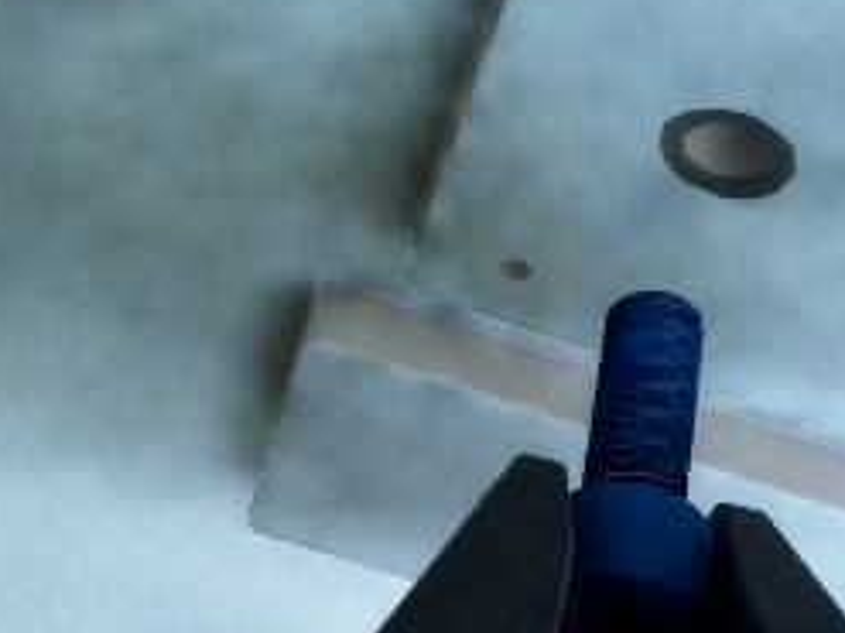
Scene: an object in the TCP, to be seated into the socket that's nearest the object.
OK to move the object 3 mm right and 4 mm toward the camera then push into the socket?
No. That move goes the wrong way. Swing the object's tail end 5° left and 5° away from the camera, pivoting on its leading end. Shift the object 3 mm right and 4 mm away from the camera. Then push it straight in.
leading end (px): (655,322)
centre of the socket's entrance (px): (727,154)
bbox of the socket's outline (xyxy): [681, 123, 774, 185]
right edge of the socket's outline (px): (774,165)
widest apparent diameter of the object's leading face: 100 px
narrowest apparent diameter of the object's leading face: 63 px
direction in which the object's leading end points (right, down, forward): [0.05, -0.68, 0.73]
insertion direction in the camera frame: [0.15, -0.73, 0.67]
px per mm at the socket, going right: 10.8
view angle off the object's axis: 51°
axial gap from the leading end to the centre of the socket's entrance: 23 mm
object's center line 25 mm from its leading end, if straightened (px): (588,593)
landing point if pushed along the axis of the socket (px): (705,121)
